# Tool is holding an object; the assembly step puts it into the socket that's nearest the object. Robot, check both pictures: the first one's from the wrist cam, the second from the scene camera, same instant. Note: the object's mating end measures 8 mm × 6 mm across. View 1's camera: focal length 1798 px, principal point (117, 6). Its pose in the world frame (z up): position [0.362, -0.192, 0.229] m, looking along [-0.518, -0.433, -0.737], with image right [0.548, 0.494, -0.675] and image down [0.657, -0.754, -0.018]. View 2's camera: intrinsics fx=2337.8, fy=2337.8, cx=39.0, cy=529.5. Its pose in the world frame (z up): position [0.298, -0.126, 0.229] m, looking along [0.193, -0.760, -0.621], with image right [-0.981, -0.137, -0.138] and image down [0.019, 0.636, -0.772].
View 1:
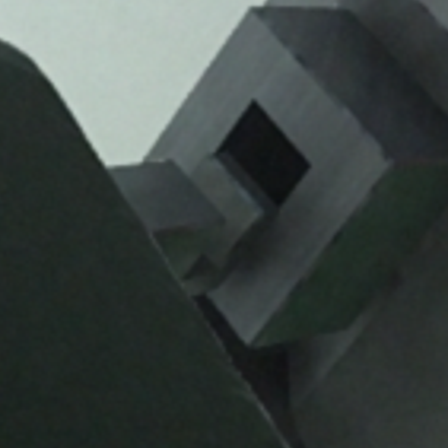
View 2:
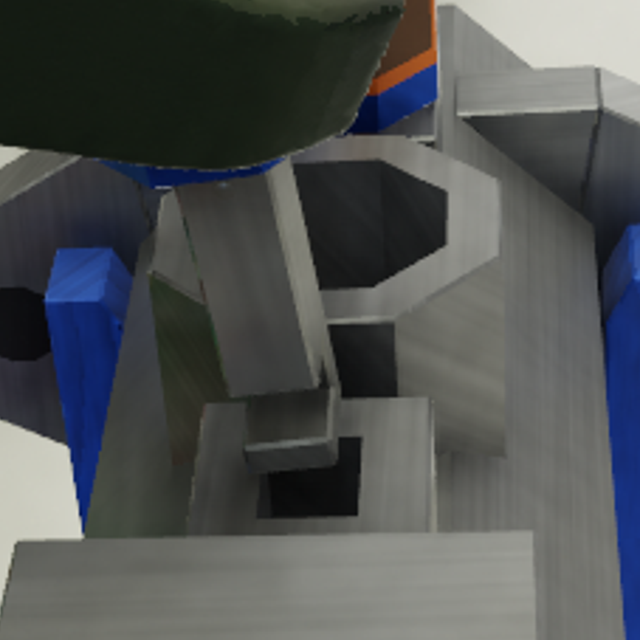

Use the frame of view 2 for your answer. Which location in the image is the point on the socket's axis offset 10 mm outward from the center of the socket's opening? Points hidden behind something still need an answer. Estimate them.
(299, 355)

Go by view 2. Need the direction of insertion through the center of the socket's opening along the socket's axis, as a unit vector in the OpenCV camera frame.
[0.14, 0.77, 0.62]

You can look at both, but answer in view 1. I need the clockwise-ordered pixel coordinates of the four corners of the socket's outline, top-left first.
(253, 96), (313, 165), (244, 256), (188, 187)

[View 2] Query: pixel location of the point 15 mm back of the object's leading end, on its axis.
(253, 257)

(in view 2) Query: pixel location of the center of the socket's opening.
(310, 476)

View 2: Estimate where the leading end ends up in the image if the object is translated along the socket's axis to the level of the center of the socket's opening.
(297, 448)

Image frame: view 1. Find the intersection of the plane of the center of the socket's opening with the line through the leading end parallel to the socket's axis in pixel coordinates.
(233, 219)

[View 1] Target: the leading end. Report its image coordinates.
(221, 220)

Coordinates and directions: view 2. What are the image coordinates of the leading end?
(295, 433)

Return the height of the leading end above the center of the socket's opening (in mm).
1.3

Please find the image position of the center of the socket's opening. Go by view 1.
(249, 176)

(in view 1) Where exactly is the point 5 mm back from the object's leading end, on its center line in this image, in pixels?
(182, 228)

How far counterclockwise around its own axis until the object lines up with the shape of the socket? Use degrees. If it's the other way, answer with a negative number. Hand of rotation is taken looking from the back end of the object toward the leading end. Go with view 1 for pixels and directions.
0

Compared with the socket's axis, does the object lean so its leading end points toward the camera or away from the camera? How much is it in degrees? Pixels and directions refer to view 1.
7° away

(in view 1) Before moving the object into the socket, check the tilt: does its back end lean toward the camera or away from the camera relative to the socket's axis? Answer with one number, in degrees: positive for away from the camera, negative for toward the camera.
-7

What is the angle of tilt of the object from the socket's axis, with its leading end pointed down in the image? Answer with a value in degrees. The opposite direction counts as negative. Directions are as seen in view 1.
-2

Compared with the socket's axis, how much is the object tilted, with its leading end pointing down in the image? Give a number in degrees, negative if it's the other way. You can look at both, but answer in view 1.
-2

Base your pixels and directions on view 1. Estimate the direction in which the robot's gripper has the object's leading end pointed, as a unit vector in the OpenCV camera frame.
[0.58, 0.00, 0.82]
